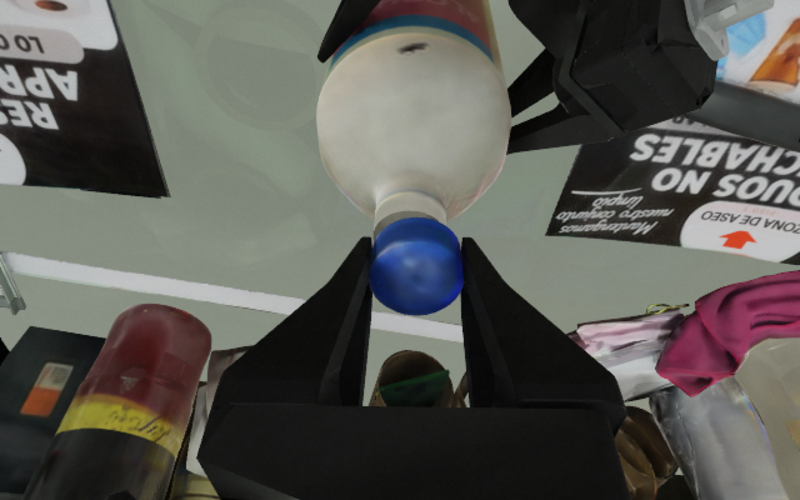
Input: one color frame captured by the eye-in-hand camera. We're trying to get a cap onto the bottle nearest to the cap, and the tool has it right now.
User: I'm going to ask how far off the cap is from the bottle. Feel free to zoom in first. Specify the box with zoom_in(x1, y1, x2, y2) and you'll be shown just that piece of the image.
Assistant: zoom_in(370, 180, 510, 320)
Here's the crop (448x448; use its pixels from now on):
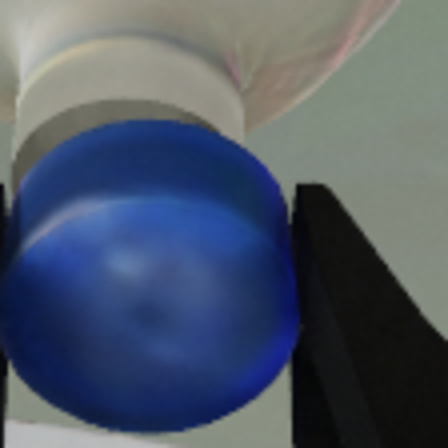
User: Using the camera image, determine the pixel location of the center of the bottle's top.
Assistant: (127, 185)
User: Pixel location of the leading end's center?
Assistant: (148, 235)
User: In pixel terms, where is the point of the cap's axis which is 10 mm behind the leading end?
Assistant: (148, 301)
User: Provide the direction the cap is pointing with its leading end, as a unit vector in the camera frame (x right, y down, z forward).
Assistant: [0.03, -0.62, 0.78]
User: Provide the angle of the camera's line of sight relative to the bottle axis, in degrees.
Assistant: 45
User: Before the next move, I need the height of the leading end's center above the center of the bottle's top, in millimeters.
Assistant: 7
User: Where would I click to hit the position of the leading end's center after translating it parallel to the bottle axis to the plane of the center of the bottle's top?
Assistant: (149, 185)
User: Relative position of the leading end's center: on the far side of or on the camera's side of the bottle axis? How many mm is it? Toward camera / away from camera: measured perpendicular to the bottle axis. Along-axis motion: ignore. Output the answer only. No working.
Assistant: 0 mm
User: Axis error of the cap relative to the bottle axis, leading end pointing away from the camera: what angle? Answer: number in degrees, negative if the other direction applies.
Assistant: 8
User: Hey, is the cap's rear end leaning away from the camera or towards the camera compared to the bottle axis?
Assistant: Towards
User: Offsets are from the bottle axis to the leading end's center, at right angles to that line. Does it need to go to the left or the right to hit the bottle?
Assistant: left
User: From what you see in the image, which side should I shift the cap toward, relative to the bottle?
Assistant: The left
